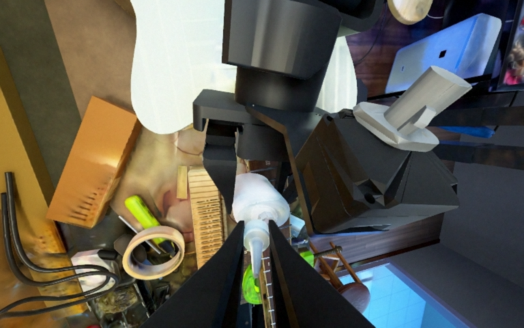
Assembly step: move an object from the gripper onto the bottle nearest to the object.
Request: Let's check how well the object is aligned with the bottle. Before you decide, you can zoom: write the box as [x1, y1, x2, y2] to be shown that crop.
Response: [210, 180, 310, 280]
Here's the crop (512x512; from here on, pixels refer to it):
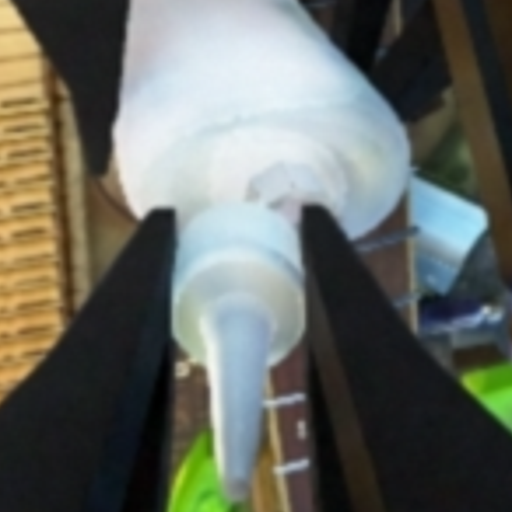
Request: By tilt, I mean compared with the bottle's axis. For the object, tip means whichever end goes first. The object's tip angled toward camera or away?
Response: away
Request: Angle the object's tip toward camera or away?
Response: toward
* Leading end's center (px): [238, 261]
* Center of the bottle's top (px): [298, 229]
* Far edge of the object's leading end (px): [260, 316]
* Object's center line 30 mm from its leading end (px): [236, 443]
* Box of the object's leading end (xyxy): [173, 201, 304, 320]
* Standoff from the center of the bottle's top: 4.9 mm
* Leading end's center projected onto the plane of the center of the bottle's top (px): [231, 239]
